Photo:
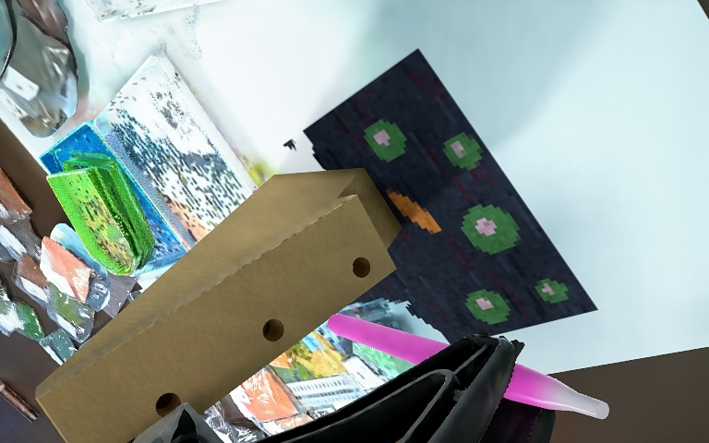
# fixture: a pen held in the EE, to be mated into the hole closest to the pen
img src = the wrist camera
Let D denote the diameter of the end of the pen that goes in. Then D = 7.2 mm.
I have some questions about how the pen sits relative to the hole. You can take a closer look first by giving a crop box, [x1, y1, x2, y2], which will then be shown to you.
[260, 250, 410, 400]
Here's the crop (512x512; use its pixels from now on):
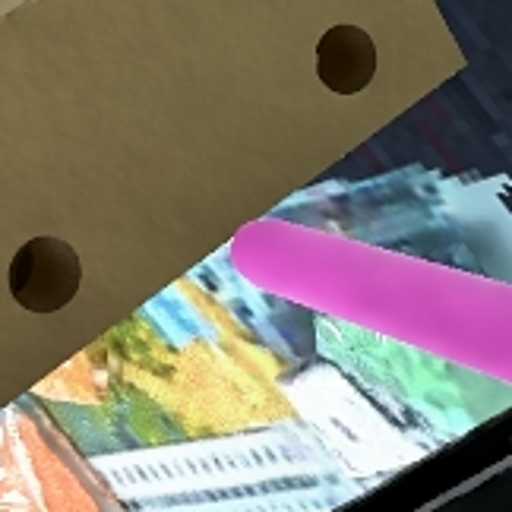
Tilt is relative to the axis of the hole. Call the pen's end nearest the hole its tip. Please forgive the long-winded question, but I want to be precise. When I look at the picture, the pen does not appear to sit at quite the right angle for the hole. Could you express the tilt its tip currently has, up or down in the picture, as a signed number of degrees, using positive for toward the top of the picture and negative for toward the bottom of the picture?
+3.3°
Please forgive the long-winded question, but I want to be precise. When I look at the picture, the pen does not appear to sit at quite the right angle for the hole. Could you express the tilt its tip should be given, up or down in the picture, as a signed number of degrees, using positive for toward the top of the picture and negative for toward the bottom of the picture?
-3.3°
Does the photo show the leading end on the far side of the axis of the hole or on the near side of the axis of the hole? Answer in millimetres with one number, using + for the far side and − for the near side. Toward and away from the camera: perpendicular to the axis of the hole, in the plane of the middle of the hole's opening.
+10.2
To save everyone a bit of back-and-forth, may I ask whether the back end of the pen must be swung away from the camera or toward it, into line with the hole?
Away
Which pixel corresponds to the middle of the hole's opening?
[45, 274]
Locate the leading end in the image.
[257, 249]
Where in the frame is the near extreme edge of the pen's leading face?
[228, 243]
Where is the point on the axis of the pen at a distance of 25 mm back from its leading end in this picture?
[356, 281]
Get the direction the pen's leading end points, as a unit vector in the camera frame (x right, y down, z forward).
[-0.39, 0.04, 0.92]
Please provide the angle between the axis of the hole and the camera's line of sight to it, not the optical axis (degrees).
20.9°
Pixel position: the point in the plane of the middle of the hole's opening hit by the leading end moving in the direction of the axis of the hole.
[139, 229]
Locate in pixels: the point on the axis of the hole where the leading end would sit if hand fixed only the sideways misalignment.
[153, 301]
